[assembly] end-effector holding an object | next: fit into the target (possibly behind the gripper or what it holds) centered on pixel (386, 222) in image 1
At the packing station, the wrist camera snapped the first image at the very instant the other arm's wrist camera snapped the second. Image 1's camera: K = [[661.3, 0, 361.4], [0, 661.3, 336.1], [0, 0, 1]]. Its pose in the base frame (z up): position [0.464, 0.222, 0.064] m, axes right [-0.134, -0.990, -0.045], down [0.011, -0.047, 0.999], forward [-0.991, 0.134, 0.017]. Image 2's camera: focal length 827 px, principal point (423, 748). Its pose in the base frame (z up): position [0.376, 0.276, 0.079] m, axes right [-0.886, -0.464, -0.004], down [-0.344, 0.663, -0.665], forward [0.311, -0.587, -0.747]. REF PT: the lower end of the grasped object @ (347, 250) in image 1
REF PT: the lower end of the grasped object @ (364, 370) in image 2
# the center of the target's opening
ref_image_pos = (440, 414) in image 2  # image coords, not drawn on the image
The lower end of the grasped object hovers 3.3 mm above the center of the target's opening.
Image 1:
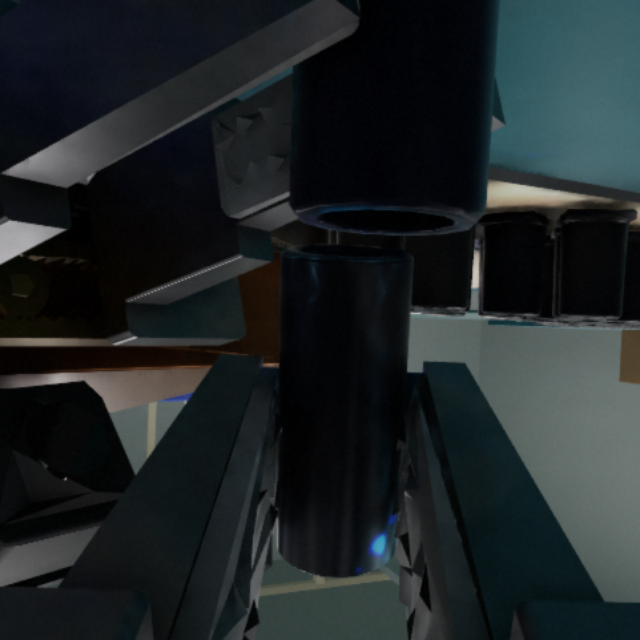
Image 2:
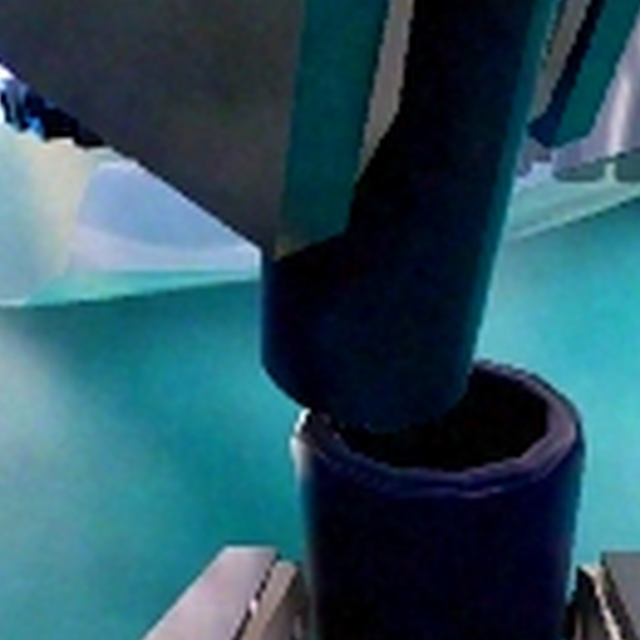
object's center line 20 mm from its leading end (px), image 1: (340, 448)
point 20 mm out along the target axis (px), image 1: (376, 423)
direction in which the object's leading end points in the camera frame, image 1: [0.04, -0.97, -0.23]
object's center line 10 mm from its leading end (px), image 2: (387, 188)
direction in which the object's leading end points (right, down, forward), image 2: [-0.17, 0.56, 0.81]
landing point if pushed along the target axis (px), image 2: (367, 422)
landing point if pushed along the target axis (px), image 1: (349, 215)
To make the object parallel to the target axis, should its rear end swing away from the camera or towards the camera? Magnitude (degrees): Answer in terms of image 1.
12° towards
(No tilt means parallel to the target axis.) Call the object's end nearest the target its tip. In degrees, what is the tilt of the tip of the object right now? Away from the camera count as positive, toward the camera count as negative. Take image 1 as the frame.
-12°
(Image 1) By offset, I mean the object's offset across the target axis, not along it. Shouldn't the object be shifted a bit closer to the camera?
No
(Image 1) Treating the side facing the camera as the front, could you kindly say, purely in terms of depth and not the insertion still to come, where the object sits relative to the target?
In front of it
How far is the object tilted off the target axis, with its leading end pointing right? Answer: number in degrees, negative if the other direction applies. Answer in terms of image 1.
0
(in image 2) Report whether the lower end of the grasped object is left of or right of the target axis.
left
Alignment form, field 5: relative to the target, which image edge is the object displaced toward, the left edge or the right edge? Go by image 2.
Left edge
